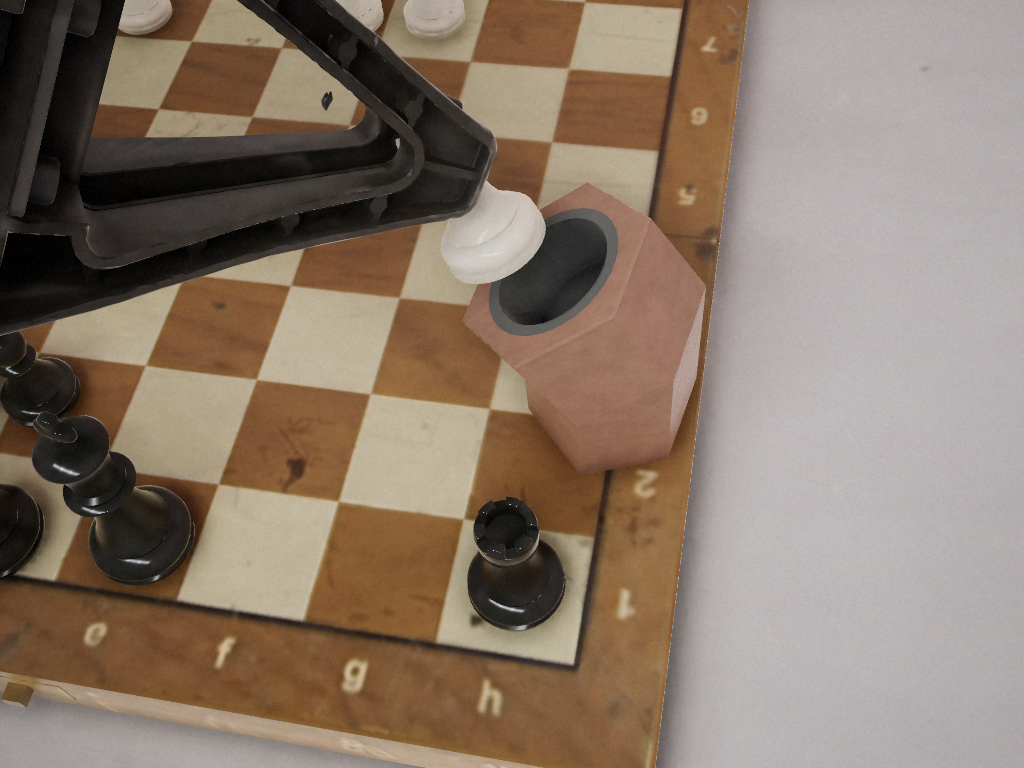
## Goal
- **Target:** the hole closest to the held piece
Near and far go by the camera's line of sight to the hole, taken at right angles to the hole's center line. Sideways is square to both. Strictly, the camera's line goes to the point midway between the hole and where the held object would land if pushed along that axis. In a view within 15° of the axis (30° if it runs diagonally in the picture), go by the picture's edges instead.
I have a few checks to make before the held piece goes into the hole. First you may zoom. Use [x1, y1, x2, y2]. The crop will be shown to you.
[420, 160, 650, 390]
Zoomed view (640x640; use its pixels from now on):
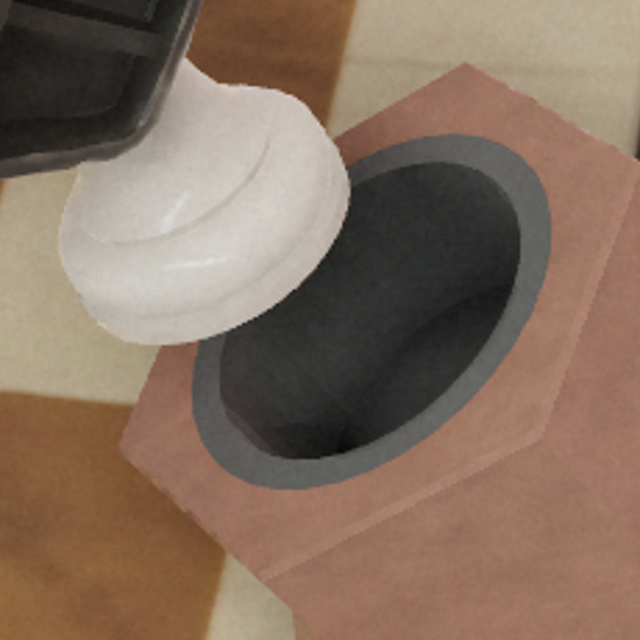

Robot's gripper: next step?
Swing the held piece's tail end 11 degrees to the left, pivoting on its leading end. Move the held piece 4 mm to the right. Then push it straight in.

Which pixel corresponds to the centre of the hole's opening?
(365,308)

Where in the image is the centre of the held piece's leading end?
(218,241)

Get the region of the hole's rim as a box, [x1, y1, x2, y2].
[220, 162, 520, 459]

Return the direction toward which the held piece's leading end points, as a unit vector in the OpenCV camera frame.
[0.42, 0.62, 0.66]

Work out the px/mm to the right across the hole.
15.7

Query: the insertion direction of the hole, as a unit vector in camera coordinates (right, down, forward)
[0.57, 0.51, 0.65]

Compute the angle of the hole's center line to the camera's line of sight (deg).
52 degrees

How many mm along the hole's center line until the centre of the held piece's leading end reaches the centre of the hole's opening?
12 mm

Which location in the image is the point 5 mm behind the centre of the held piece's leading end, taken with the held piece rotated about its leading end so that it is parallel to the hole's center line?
(170,192)

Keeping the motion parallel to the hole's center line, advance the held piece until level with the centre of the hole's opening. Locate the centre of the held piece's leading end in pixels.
(324,348)

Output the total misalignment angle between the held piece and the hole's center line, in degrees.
11 degrees
